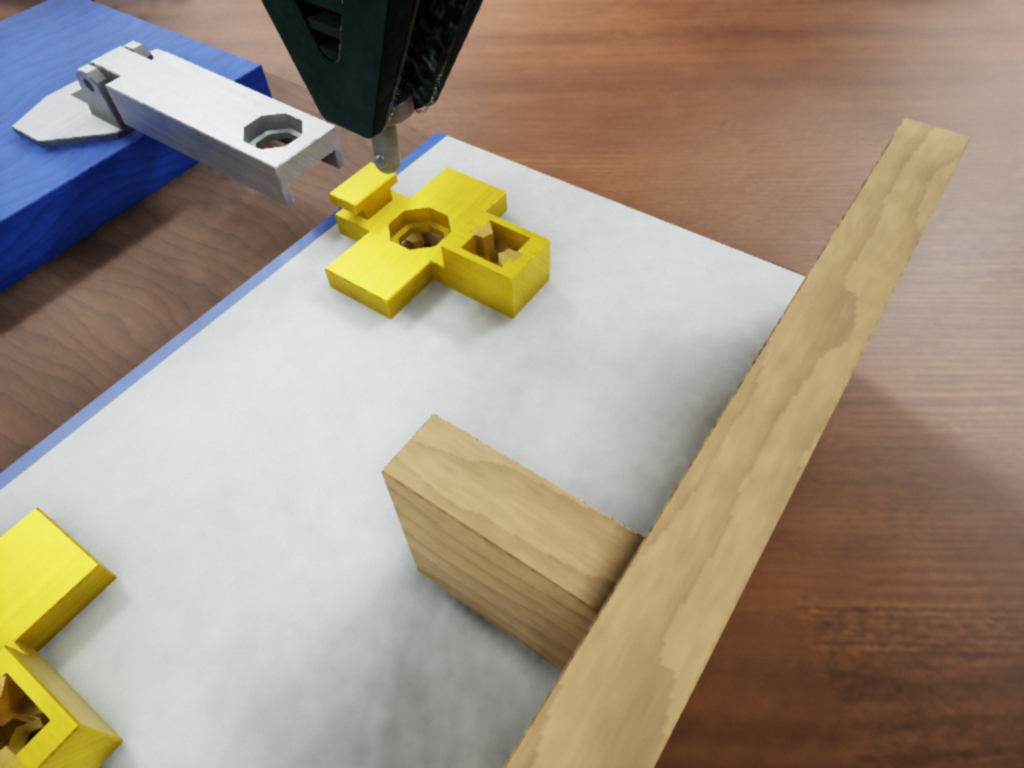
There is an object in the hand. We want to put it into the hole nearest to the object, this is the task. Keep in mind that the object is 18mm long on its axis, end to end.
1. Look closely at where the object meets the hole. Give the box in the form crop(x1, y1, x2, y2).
crop(290, 120, 480, 310)
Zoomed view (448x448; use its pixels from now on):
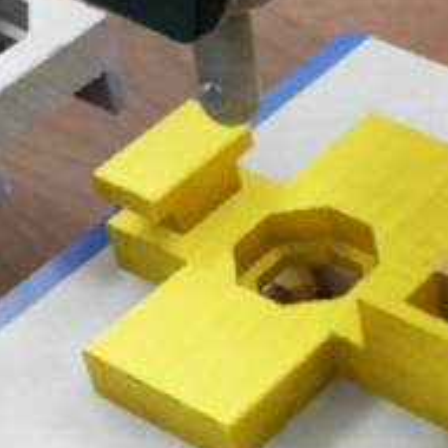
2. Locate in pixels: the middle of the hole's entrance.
[305, 254]
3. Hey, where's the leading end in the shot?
[233, 117]
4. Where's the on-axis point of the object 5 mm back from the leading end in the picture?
[227, 71]
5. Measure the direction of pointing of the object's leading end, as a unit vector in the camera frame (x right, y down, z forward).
[-0.01, 0.67, 0.75]
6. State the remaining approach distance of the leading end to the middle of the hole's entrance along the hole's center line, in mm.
15.7 mm
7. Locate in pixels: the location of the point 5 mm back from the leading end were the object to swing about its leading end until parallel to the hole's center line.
[224, 73]
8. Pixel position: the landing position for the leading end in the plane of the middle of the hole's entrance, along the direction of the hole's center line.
[258, 242]
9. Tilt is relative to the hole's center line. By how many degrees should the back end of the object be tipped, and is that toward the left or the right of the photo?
3°, toward the left.
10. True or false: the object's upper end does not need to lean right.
true
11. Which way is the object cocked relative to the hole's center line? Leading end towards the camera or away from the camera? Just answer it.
towards
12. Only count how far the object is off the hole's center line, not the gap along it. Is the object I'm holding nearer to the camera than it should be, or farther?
It's farther than it should be.
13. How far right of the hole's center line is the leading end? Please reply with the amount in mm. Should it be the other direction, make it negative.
-4.6
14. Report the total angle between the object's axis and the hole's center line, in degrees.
5 degrees
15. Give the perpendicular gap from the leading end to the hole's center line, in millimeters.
5.7 mm
